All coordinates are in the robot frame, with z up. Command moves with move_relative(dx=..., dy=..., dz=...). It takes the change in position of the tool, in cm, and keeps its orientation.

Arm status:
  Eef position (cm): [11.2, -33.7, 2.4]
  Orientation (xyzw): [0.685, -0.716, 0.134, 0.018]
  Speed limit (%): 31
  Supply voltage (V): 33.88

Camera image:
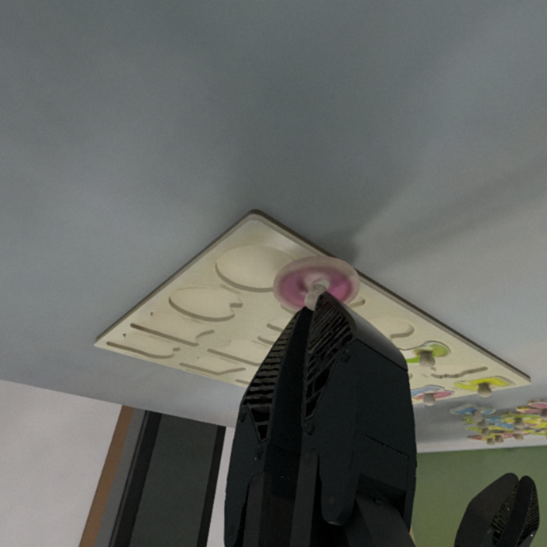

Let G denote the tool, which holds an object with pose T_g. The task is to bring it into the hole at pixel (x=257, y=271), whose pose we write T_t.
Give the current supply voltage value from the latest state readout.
33.88 V
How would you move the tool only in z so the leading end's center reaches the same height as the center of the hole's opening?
move_relative(dx=0.0, dy=0.0, dz=-0.8)
